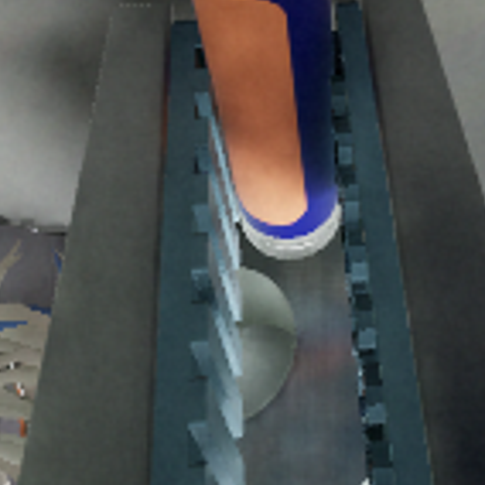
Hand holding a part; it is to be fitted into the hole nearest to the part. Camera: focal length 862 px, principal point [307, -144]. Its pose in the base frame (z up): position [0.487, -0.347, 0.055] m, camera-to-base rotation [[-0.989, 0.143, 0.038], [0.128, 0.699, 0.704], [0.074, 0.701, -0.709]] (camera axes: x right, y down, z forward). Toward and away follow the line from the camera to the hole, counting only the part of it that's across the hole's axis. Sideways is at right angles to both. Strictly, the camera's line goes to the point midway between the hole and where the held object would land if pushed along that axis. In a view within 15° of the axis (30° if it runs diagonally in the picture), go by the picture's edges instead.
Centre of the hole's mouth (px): [225, 341]
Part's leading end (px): [291, 214]
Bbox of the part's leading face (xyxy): [242, 168, 340, 265]
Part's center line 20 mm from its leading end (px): [277, 109]
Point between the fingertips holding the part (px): [277, 103]
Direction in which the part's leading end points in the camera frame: [0.05, 0.74, 0.67]
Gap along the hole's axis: 1.0 mm
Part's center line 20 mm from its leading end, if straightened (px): [259, 121]
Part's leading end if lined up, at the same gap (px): [223, 338]
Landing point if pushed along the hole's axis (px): [293, 218]
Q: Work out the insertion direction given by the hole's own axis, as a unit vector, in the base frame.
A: [0.00, 1.00, 0.00]
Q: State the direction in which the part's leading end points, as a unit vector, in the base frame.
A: [0.08, 1.00, 0.05]
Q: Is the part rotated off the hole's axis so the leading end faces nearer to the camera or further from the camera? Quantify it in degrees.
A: 1° nearer
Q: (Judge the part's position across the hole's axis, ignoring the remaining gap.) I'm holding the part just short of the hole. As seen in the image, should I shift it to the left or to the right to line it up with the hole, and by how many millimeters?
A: To the left, 10.9 mm
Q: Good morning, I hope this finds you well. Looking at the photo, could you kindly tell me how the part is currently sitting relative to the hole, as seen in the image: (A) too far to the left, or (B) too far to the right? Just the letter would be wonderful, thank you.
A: B
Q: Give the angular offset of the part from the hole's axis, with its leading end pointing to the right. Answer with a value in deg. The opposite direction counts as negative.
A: -5
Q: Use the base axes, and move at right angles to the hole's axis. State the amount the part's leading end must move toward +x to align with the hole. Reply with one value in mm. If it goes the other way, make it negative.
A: 7.2
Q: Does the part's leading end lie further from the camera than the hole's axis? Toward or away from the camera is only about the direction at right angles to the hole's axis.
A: Yes
